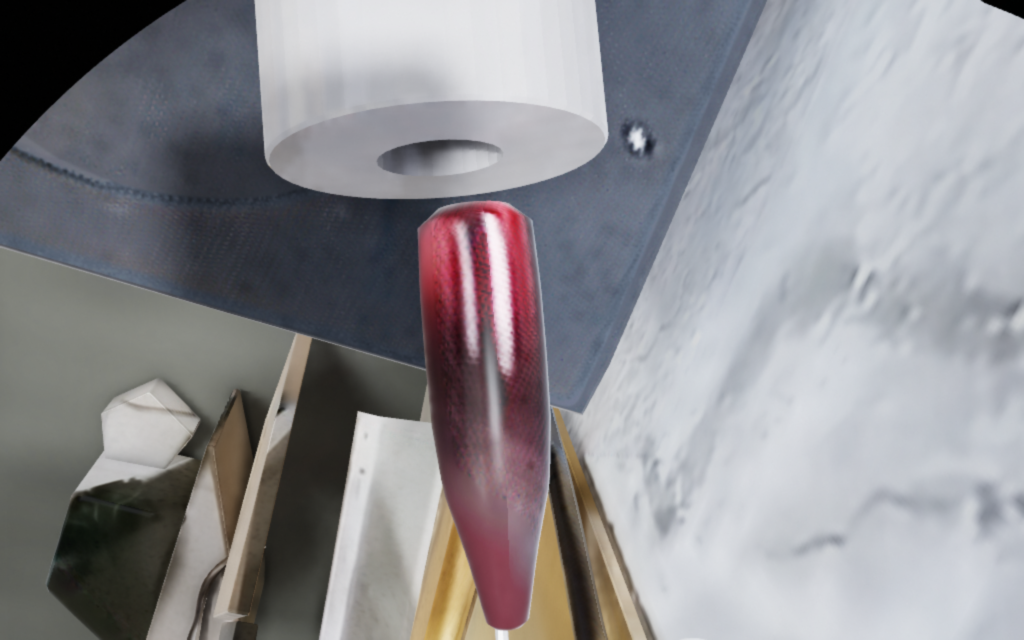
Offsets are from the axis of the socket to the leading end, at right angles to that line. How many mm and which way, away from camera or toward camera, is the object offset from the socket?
5 mm toward the camera.

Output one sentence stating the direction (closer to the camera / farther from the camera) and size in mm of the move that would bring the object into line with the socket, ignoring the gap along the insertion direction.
Move it 5 mm farther from the camera.

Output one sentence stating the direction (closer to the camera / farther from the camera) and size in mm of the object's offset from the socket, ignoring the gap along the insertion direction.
The object is 5 mm closer to the camera.

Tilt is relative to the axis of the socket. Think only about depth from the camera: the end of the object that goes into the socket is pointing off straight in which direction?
Toward the camera

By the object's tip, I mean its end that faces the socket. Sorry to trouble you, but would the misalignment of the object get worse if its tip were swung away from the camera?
No

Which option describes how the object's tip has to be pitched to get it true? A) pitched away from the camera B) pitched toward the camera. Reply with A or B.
A

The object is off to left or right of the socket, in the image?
Right
